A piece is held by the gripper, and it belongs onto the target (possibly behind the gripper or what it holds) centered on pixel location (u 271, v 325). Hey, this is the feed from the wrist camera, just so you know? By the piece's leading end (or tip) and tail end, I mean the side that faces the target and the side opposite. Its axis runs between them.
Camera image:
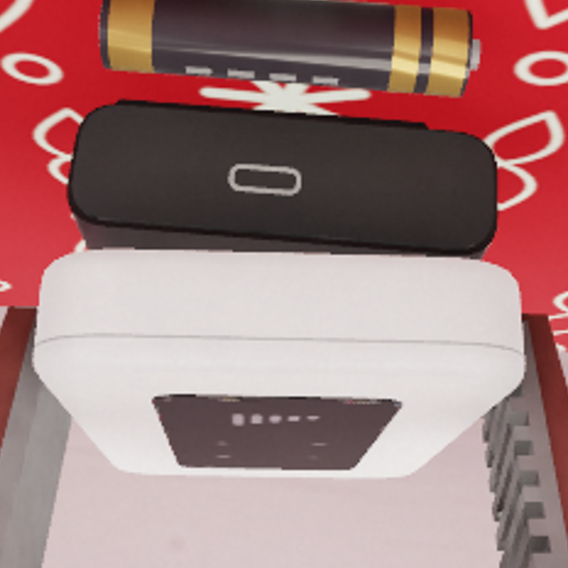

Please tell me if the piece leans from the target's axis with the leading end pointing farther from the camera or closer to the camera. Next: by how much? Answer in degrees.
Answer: 1 degree closer

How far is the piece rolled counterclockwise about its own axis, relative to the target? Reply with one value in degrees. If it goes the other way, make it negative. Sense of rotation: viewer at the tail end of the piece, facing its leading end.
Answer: -1

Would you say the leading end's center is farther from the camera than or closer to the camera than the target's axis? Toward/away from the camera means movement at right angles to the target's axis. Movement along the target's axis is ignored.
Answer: Closer

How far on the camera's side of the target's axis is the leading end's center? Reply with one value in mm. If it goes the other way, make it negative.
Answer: 3.5

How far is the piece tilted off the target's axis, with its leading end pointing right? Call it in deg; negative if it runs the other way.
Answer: -4

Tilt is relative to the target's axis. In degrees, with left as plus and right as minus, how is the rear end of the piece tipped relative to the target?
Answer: -4°
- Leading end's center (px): (273, 348)
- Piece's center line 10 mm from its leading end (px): (271, 412)
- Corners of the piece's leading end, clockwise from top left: (31, 241), (534, 254), (409, 408), (121, 402)
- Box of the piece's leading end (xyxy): [31, 241, 534, 408]
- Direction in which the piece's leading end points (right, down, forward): [0.01, -0.92, 0.39]
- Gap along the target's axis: 4.6 mm
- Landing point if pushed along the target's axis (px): (275, 320)
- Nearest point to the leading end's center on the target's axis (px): (268, 353)
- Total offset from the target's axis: 3.5 mm
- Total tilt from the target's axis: 4 degrees
